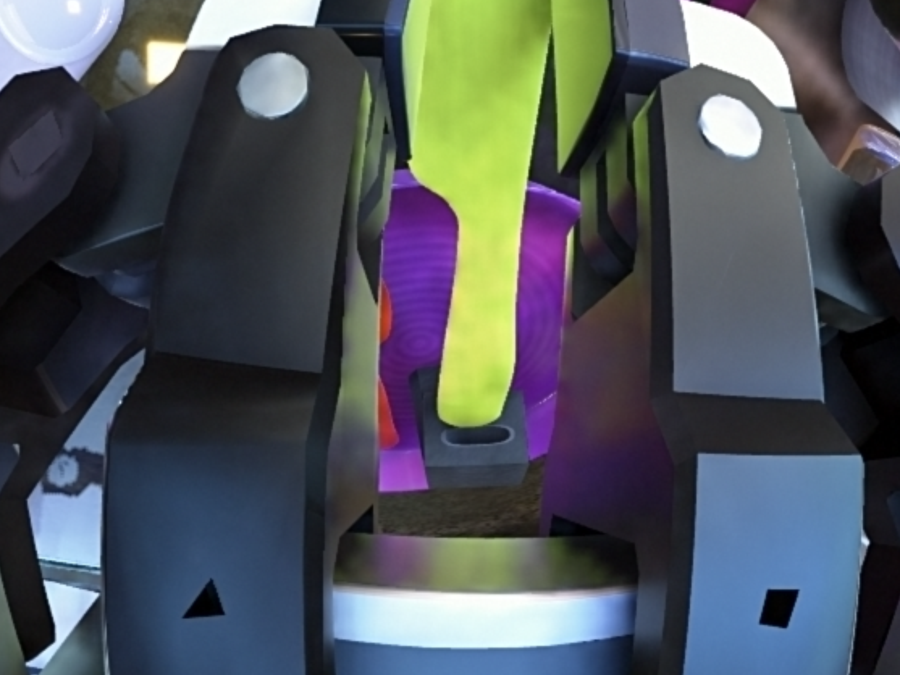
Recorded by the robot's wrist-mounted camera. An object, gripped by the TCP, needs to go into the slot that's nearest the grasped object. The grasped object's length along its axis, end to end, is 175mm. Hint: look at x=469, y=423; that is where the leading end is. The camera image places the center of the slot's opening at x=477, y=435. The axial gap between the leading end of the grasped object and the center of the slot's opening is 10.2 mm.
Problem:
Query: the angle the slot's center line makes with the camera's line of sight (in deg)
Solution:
17.9°
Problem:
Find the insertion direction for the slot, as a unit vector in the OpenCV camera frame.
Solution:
[-0.06, 0.65, 0.76]
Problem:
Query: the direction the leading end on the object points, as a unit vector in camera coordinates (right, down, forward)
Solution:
[-0.08, 0.72, 0.69]
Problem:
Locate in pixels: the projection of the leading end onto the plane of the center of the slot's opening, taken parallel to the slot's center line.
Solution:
x=468, y=433
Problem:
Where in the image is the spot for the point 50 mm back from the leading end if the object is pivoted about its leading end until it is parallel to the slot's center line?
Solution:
x=474, y=355
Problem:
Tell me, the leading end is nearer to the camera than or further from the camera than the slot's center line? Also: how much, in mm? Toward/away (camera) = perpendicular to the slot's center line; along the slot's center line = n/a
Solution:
0 mm
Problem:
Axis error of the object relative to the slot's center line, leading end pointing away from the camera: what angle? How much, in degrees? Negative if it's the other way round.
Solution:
-5.7
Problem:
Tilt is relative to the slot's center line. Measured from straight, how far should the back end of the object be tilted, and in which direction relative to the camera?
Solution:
5.7°, toward the camera
